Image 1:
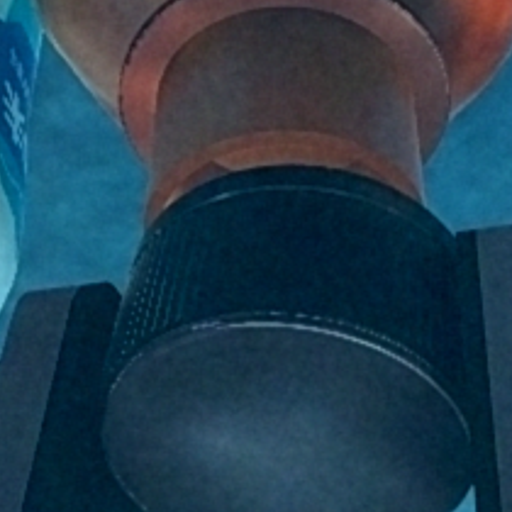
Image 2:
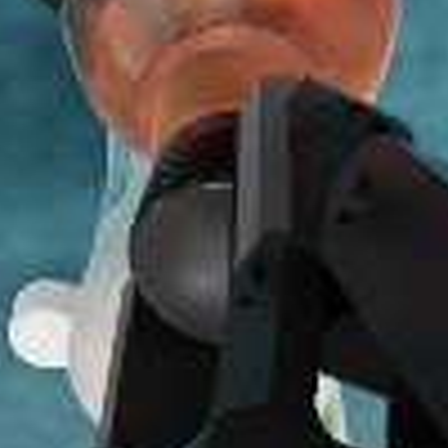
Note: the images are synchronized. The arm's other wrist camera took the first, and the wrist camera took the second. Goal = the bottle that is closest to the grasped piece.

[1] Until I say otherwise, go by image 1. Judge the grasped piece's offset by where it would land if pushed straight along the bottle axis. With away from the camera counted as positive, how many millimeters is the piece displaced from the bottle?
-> 2 mm
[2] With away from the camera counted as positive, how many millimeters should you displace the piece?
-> -2 mm
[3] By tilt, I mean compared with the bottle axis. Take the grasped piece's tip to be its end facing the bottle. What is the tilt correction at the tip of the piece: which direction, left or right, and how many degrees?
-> Left, 5°
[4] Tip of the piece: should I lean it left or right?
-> Left.
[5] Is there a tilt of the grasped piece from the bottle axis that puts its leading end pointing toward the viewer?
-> No
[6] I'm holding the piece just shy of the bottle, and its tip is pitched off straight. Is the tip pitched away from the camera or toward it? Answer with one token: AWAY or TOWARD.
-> AWAY
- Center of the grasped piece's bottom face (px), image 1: (302, 302)
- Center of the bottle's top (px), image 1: (285, 236)
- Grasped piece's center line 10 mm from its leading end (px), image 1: (293, 387)
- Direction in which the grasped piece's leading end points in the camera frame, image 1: [0.07, -0.66, 0.75]
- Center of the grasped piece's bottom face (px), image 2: (251, 197)
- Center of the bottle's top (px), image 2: (233, 172)
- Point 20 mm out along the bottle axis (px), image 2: (234, 258)
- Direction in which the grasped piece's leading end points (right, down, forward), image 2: [0.11, -0.45, 0.89]
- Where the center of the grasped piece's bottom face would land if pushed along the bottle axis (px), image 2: (250, 174)
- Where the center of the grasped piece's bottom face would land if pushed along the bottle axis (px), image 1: (301, 252)
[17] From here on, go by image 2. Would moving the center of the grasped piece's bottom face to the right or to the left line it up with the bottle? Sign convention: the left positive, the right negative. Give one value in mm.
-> 3
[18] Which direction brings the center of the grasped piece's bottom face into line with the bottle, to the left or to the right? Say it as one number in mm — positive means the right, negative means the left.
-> -3
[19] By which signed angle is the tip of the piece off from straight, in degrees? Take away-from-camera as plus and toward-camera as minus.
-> +2°
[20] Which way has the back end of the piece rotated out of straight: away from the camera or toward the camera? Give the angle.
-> Toward the camera, 2°
